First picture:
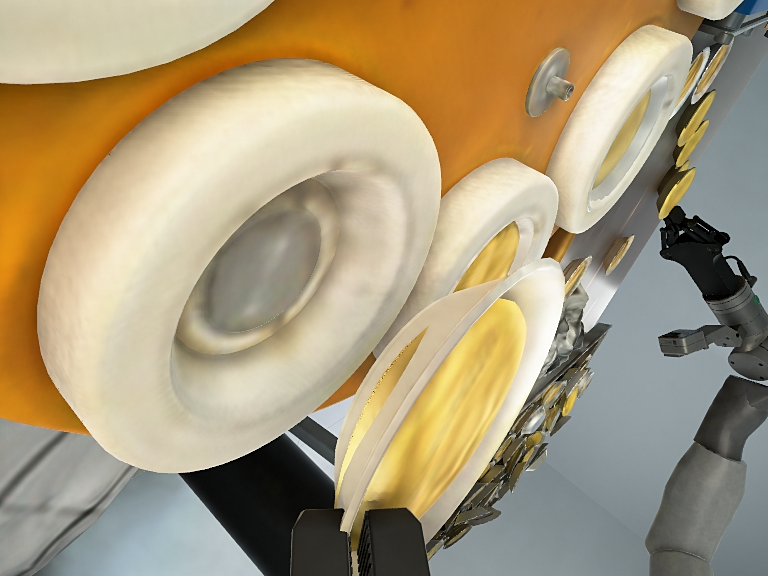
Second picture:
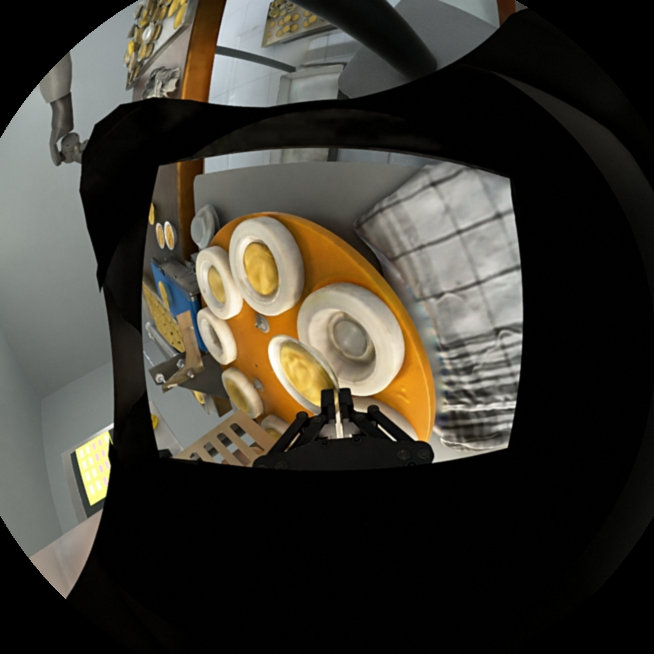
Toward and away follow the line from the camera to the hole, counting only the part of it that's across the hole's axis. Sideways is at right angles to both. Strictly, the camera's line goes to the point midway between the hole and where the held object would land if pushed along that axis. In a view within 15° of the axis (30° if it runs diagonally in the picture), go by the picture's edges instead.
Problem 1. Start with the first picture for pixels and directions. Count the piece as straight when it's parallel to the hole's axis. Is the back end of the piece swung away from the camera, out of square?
No
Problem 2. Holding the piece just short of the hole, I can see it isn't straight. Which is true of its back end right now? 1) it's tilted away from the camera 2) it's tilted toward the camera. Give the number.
2
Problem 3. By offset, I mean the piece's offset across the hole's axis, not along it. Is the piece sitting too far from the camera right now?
No
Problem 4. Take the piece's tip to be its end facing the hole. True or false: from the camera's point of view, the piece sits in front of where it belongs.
True
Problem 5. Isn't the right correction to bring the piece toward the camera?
No
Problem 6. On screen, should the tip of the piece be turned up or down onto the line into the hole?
up
